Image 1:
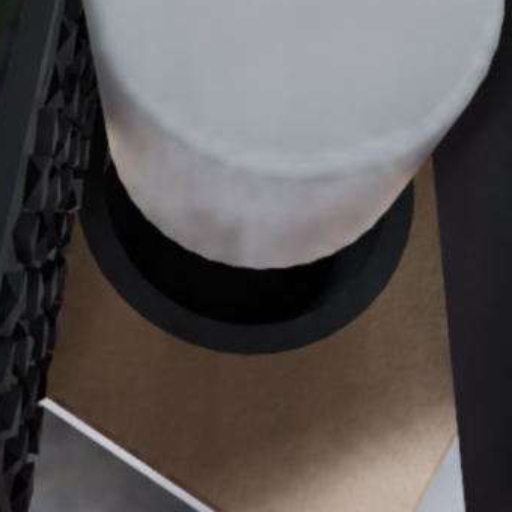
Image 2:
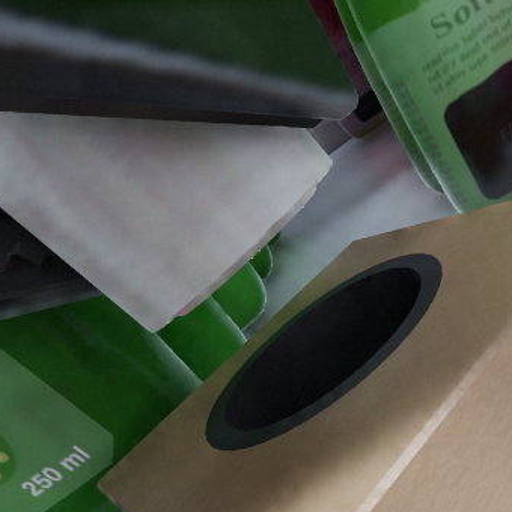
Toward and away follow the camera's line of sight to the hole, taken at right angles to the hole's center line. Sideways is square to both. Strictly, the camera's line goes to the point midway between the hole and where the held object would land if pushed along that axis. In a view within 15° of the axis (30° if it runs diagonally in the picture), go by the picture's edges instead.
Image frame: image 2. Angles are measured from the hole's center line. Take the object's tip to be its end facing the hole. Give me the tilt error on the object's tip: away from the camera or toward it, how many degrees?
Toward the camera, 4°
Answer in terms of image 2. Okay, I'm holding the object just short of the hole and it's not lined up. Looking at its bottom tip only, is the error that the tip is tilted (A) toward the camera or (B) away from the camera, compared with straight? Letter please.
A
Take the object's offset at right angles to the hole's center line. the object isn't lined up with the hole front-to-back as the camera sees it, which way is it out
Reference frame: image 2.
back, away from the camera
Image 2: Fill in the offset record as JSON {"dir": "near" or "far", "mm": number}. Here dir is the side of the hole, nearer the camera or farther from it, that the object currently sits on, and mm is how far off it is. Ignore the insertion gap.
{"dir": "far", "mm": 3.0}
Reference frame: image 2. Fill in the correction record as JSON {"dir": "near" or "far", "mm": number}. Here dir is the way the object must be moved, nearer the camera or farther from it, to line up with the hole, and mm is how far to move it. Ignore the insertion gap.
{"dir": "near", "mm": 3.0}
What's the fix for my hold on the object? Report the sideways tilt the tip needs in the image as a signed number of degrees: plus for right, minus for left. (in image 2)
-5°
